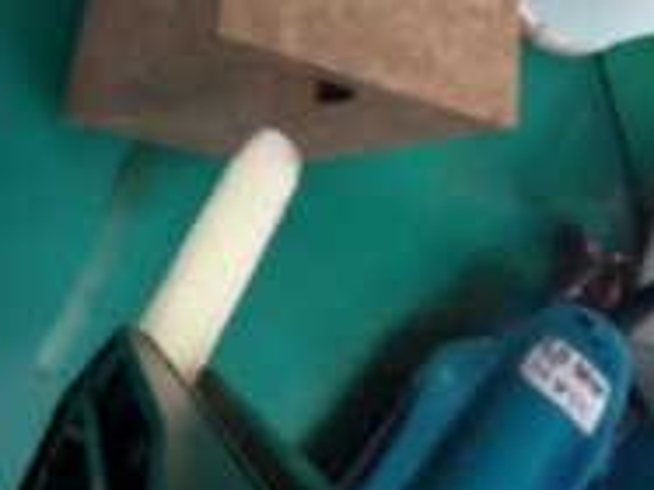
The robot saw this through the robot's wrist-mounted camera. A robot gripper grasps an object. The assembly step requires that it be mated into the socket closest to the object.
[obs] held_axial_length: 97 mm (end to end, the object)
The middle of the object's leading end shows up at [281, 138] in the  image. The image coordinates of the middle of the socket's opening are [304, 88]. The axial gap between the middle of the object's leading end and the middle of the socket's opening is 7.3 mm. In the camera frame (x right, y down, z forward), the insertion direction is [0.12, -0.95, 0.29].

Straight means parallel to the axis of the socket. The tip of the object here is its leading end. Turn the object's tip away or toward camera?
toward

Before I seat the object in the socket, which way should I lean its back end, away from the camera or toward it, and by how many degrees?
Away from the camera, by 5 degrees.

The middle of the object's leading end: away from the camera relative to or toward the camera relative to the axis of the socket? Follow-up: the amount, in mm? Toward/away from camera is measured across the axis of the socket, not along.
away, 3 mm

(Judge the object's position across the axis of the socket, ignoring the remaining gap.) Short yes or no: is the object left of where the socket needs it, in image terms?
Yes

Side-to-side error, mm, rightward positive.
-2 mm

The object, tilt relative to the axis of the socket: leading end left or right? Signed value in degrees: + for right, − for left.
21

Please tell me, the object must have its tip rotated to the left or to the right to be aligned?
To the left.

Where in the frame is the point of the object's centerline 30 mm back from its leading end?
[176, 325]

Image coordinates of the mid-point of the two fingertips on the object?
[142, 386]

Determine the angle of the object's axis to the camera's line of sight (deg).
74°

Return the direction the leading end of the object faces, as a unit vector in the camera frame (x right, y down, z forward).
[0.47, -0.81, 0.34]

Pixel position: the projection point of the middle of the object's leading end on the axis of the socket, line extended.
[298, 135]

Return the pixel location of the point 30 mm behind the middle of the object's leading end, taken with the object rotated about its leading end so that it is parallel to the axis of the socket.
[254, 351]

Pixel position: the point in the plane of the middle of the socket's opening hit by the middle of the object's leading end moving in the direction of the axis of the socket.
[287, 92]

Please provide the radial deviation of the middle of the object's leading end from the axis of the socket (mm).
4 mm
